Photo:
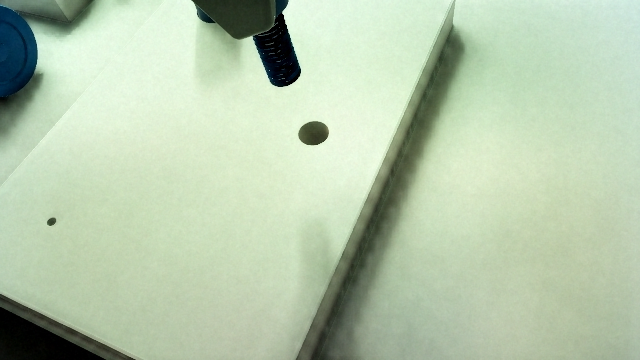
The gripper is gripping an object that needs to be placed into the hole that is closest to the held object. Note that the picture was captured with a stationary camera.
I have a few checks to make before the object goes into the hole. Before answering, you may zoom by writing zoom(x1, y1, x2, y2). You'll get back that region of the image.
zoom(170, 0, 410, 240)
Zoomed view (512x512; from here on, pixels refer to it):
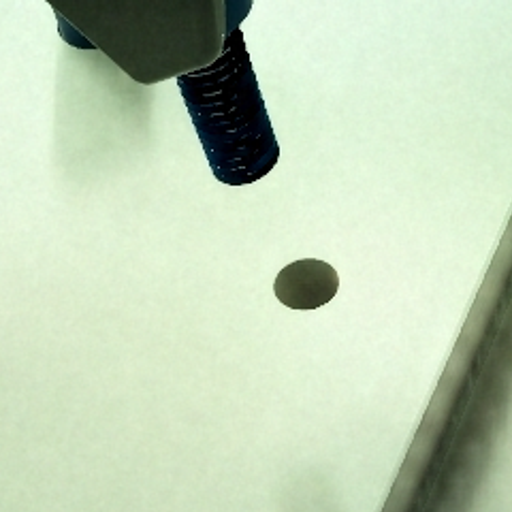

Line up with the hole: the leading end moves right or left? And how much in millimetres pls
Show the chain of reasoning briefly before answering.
Leading end at (246, 162), hole at (306, 283)
Gap along the axis ≈ 27.7 mm
Pushed straight in, it lands at (281, 309)
Its miss has a component of 29.7 px left
Scale that way ≈ 7.26 px/mm
Offset = 29.7 / 7.26 = 4.1 mm
So: 4.1 mm right

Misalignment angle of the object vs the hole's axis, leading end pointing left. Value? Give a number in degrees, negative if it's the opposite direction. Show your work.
Leading end at (246, 162)
10 mm back along its center line: (223, 93)
If it were straight, that would be at (230, 94)
The difference has a component of 6.8 px left
At about 9.3 px/mm, that's 6.8 / 9.3 = 0.7 mm
Its top leans asin(0.7 / 10) = 4° that way, so its leading end points right
So: -4

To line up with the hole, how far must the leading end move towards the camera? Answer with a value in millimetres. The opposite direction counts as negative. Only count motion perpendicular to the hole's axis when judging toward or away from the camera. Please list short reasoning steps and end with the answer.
Leading end at (246, 162), hole at (306, 283)
Gap along the axis ≈ 27.7 mm
Pushed straight in, it lands at (281, 309)
Its miss has a component of 19.7 px closer to the camera
Scale that way ≈ 5.64 px/mm
Offset = 19.7 / 5.64 = 3.5 mm
So: -3.5

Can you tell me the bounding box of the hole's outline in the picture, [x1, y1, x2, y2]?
[274, 258, 338, 309]

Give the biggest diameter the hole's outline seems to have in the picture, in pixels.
64

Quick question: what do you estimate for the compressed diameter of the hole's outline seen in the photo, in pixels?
50

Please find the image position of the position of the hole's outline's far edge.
(300, 259)

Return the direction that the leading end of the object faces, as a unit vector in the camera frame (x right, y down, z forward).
[0.20, 0.58, 0.79]

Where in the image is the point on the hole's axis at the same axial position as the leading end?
(276, 134)
